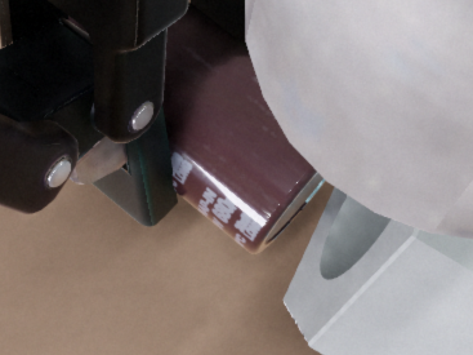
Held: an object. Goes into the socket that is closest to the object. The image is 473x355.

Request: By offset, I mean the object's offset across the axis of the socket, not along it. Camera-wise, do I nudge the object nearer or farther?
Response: nearer
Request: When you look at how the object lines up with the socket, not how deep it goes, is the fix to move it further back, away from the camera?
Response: No
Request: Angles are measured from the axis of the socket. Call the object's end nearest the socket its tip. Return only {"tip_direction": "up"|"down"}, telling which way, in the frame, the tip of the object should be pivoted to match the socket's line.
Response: {"tip_direction": "up"}
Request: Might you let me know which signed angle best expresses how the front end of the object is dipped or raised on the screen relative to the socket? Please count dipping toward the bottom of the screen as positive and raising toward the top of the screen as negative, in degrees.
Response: +8°
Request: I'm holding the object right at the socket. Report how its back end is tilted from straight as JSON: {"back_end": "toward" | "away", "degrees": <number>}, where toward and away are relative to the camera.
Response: {"back_end": "away", "degrees": 18}
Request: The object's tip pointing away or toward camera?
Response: toward
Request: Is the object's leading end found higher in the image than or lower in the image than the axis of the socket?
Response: Lower
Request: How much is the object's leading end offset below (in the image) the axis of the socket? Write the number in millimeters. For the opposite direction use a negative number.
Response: 4.7
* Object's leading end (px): x=305, y=195
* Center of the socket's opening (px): x=370, y=203
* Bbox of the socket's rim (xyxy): [320, 127, 424, 279]
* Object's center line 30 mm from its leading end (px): x=182, y=96
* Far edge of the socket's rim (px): x=349, y=192
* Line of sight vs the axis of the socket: 74 degrees
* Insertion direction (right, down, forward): [0.86, 0.50, 0.09]
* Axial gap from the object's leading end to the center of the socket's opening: 7.7 mm
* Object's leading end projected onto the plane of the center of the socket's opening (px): x=341, y=216
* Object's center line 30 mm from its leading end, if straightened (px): x=166, y=113
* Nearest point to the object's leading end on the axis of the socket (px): x=333, y=181
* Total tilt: 20 degrees
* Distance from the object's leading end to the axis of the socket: 12.5 mm
